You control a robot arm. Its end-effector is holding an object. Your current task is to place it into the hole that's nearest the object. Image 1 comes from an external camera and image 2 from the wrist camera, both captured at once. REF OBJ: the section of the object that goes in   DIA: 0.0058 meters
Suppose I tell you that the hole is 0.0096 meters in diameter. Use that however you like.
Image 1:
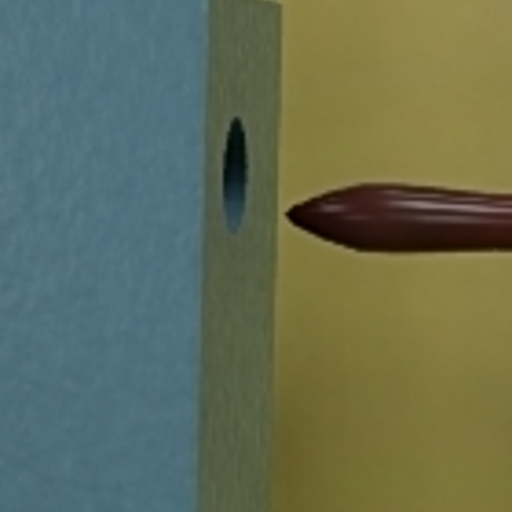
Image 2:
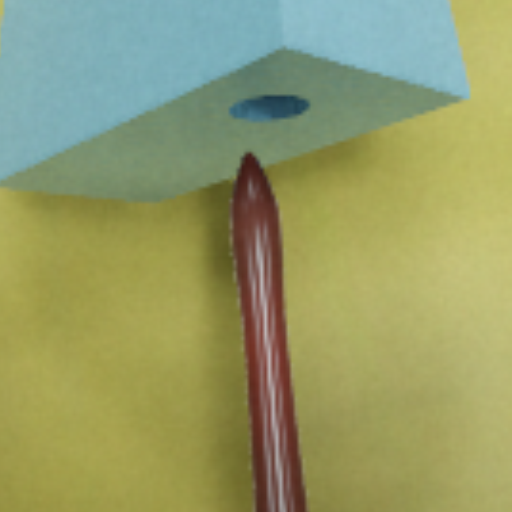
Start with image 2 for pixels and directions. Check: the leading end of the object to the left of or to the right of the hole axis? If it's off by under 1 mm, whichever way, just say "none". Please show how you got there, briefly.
Leading end at (248, 150), hole at (269, 108)
Gap along the axis ≈ 4.3 mm
Pushed straight in, it lands at (246, 114)
Its miss has a component of 23.8 px to the left
Scale that way ≈ 8.44 px/mm
Offset = 23.8 / 8.44 = 2.8 mm
So: left

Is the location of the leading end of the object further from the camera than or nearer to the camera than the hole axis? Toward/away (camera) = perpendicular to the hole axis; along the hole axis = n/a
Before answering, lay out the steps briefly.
Image 2: leading end at (248, 150), hole at (269, 108)
Image 1: leading end at (283, 214), hole at (235, 175)
Let g be the gap along the axis, d the offset away from image 2's camera, and s the offset to the right in image 2
s ≈ -2.8 mm
In image 2 it looks 4.5 mm out along the axis: 0.96 g + 0.3 d = 4.5
In image 1 it looks 3.0 mm across the axis (down is positive): 0.71 d - 0.71 s = 3.0
Solving: g = 4.2 mm, d = 1.4 mm
So: further
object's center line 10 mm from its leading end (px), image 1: (406, 219)
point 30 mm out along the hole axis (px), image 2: (296, 413)
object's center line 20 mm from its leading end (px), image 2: (266, 347)
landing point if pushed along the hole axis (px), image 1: (231, 213)
